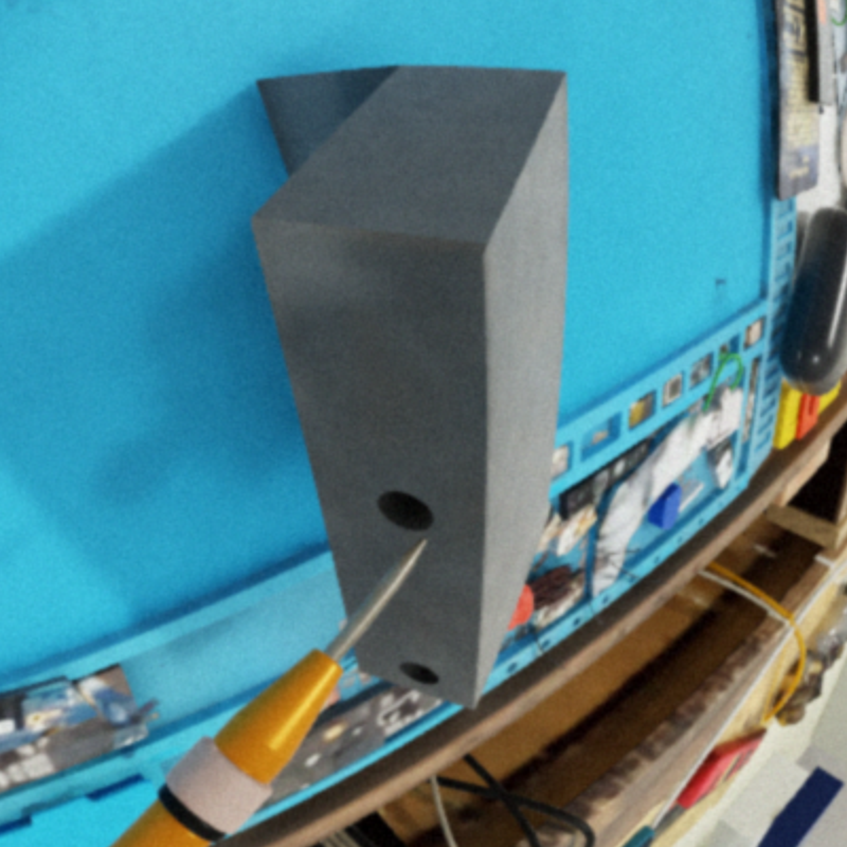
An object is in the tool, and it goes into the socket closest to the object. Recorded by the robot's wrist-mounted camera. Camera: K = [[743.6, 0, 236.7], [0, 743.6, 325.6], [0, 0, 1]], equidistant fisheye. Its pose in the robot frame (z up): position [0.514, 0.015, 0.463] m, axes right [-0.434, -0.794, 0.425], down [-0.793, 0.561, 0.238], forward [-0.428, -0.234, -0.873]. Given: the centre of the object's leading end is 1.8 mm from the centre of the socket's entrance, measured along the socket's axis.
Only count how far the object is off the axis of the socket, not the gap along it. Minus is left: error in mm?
4 mm

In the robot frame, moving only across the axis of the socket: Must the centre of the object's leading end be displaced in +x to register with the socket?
yes

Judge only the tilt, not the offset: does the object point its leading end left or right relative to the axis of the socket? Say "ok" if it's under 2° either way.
right

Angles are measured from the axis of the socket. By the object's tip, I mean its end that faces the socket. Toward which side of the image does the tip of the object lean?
Right

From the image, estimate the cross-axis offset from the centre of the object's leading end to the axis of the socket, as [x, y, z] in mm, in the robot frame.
[2.8, 1.1, -2.2]

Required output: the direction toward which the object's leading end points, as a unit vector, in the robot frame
[0.14, -0.98, -0.16]

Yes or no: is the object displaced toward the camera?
No

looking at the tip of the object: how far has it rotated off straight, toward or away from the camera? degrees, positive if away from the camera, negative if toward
-17.1°
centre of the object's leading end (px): [424, 539]
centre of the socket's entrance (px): [405, 511]
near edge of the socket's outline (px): [412, 495]
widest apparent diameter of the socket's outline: 60 px
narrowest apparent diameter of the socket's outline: 33 px
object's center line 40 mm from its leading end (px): [204, 799]
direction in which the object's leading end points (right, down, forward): [0.65, -0.70, 0.31]
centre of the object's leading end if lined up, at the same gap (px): [399, 522]
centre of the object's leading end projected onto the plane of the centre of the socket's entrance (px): [429, 527]
